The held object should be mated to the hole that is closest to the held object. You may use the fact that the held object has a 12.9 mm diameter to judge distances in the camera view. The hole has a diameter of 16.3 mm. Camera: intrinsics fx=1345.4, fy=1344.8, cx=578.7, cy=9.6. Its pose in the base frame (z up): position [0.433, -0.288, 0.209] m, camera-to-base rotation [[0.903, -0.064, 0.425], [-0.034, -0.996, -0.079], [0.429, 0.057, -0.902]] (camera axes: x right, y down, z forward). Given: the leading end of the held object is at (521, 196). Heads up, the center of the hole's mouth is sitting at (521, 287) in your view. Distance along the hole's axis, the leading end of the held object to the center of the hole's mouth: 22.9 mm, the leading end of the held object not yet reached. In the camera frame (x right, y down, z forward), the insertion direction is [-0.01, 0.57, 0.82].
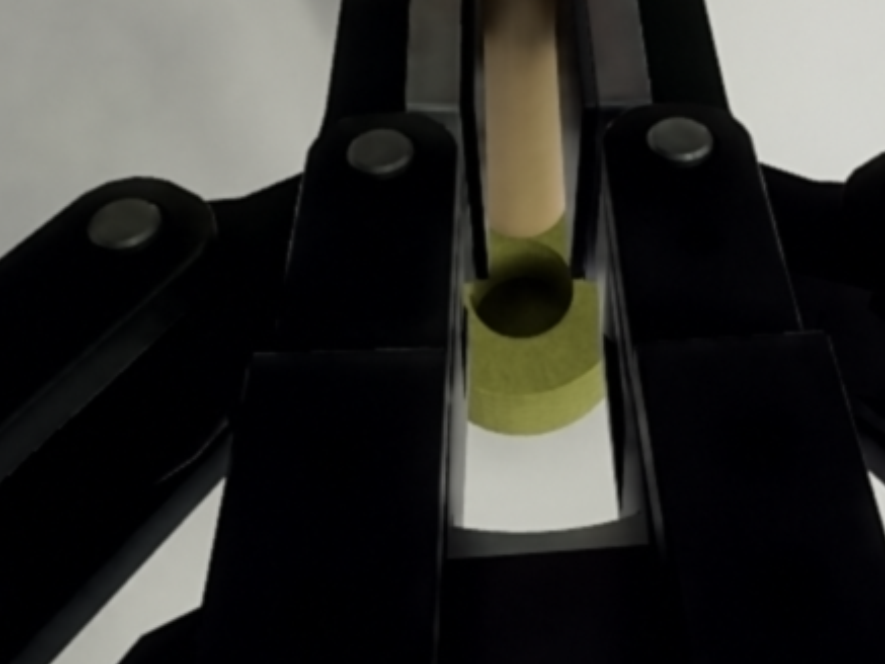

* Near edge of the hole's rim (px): (523, 338)
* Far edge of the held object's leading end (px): (519, 156)
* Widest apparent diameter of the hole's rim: 105 px
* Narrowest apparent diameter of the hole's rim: 98 px
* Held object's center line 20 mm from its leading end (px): (519, 126)
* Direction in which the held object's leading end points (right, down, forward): [-0.03, 0.57, 0.82]
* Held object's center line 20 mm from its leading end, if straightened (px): (517, 127)
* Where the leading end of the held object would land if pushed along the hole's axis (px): (524, 262)

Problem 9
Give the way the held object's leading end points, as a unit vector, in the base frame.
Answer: [0.29, -0.63, -0.72]

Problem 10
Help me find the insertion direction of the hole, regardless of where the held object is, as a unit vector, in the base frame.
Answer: [0.30, -0.63, -0.72]

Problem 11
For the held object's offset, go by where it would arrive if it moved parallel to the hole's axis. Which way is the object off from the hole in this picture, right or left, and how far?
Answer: Right, 1 mm

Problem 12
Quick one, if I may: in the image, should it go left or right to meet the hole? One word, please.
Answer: left

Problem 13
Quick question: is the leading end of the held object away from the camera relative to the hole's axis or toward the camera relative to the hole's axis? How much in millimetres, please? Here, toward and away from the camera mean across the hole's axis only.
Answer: 4 mm away

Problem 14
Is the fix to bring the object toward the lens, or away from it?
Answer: Toward the lens, 4 mm.
